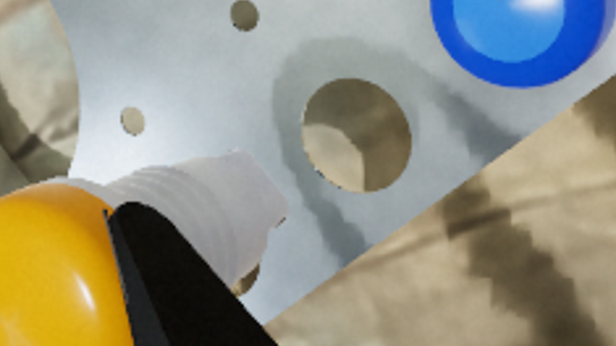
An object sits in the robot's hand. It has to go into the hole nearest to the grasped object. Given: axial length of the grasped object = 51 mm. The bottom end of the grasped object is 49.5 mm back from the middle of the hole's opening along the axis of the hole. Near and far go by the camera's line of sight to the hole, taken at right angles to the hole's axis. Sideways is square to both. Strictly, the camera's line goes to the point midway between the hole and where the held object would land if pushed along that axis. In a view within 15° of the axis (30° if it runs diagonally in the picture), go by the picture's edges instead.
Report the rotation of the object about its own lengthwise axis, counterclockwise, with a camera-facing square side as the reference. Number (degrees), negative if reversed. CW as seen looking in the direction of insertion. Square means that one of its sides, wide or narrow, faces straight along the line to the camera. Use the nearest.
11
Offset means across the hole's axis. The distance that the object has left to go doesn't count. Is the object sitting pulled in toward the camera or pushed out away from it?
Pulled in toward the camera, 5.0 mm.
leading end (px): (243,201)
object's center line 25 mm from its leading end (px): (145,254)
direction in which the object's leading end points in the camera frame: [0.58, -0.14, 0.80]
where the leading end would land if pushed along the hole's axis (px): (374,121)
